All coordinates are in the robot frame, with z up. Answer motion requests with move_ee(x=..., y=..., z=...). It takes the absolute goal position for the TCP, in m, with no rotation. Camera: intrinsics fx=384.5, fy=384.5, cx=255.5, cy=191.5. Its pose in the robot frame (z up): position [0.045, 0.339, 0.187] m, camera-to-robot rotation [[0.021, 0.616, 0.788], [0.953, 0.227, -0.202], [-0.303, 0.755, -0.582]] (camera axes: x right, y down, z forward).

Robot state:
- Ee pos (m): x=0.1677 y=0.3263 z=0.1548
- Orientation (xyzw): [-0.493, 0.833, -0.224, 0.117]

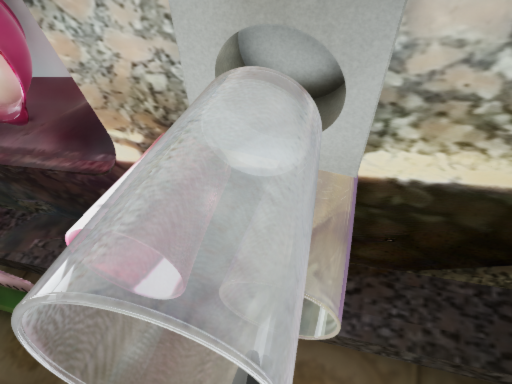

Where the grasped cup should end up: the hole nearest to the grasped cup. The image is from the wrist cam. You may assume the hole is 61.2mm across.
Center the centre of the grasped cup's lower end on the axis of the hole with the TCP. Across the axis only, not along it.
move_ee(x=0.1615, y=0.3292, z=0.1548)

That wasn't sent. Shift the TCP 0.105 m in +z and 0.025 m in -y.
move_ee(x=0.1677, y=0.3013, z=0.2598)
